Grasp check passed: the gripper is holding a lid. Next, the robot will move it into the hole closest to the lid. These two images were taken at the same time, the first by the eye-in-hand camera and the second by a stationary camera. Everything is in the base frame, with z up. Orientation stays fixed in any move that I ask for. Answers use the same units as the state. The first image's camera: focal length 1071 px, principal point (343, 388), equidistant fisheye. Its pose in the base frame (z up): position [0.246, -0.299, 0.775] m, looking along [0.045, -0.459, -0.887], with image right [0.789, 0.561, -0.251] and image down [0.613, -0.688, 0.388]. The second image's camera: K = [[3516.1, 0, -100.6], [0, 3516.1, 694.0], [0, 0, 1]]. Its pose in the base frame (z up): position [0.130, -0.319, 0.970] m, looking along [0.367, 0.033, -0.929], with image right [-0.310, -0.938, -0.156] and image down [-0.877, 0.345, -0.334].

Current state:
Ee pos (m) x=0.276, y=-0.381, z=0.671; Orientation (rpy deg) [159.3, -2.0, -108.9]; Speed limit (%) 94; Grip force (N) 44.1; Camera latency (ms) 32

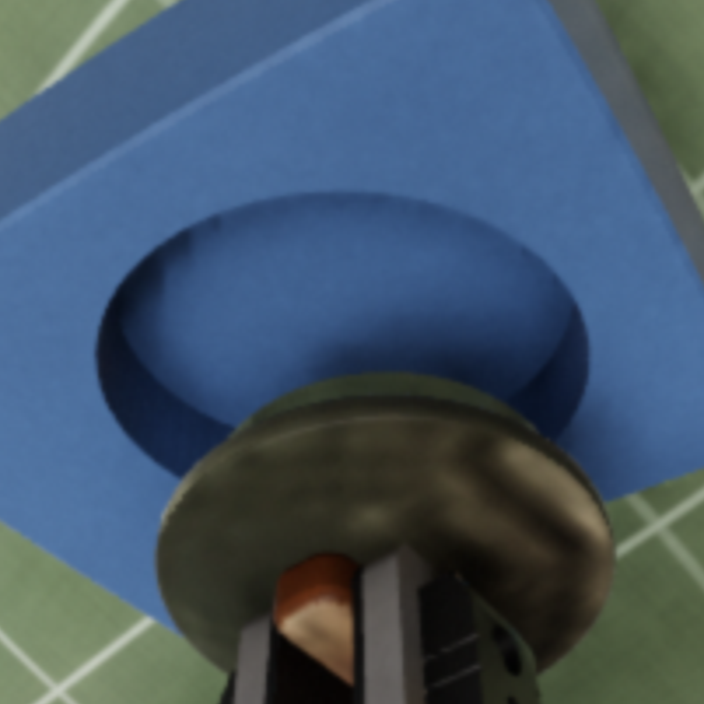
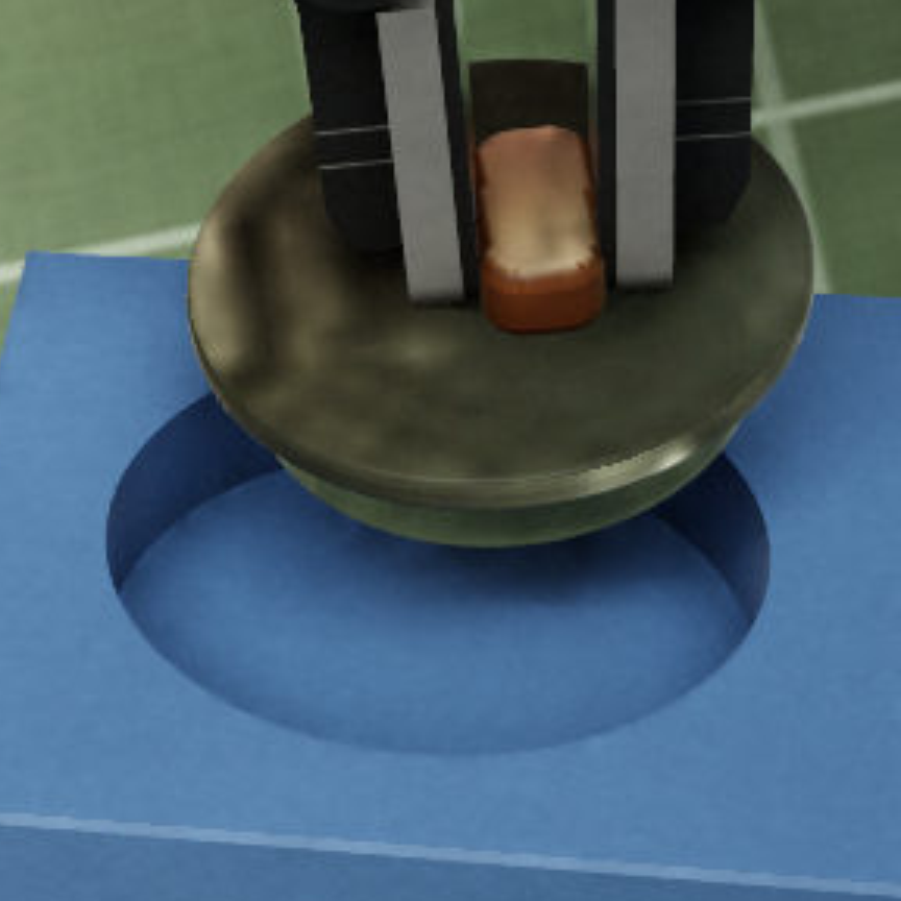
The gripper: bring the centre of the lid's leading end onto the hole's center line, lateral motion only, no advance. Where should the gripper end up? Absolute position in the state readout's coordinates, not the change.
x=0.264, y=-0.370, z=0.680
